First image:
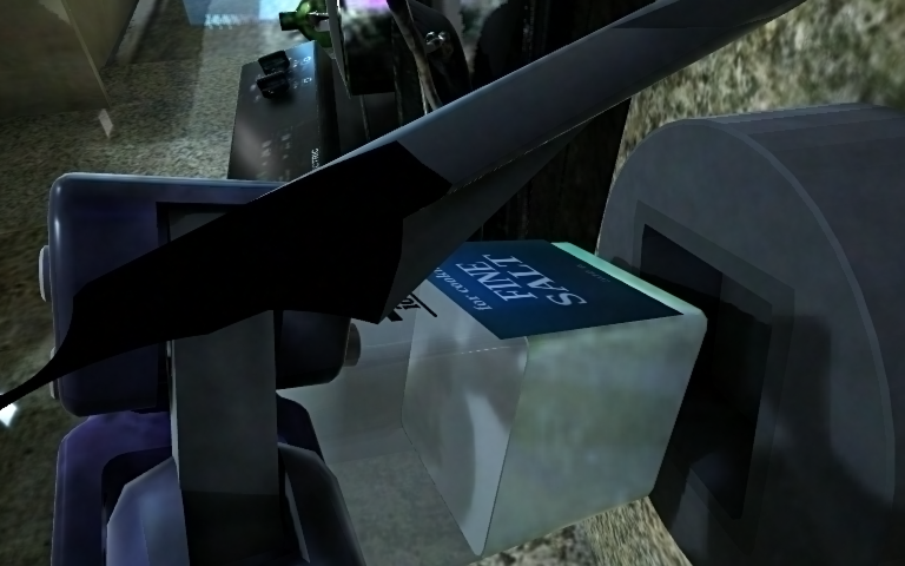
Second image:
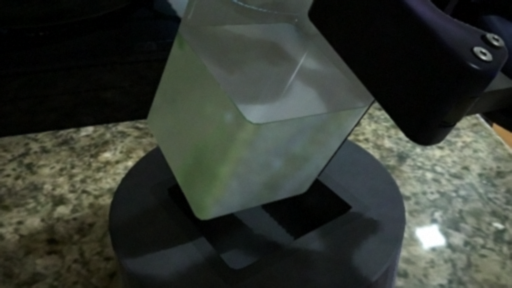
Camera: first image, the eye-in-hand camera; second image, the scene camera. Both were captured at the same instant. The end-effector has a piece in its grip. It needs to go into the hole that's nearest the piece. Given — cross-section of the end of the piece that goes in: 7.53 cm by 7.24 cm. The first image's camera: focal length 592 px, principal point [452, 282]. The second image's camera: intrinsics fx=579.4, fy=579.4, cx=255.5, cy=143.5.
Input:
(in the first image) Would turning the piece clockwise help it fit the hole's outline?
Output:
No.
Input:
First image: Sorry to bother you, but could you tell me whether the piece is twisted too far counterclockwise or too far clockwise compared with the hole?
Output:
Clockwise
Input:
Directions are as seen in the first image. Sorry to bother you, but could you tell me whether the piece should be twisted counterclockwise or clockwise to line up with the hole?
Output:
Counterclockwise
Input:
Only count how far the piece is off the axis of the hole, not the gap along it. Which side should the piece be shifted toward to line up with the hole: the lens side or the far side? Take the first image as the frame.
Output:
the lens side
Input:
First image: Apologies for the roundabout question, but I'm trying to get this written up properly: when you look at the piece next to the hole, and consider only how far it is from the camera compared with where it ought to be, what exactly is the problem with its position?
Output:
It's too far from the camera
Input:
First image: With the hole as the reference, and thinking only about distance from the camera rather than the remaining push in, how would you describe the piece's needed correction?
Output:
Closer to the camera
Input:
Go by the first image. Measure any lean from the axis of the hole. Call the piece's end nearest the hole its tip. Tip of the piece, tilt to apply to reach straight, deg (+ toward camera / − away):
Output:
24°
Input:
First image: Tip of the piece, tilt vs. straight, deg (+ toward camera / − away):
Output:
-24°
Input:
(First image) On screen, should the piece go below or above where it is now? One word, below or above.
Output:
below
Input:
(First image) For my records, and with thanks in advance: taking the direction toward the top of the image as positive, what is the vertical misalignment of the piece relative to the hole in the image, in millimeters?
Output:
+4.8 mm
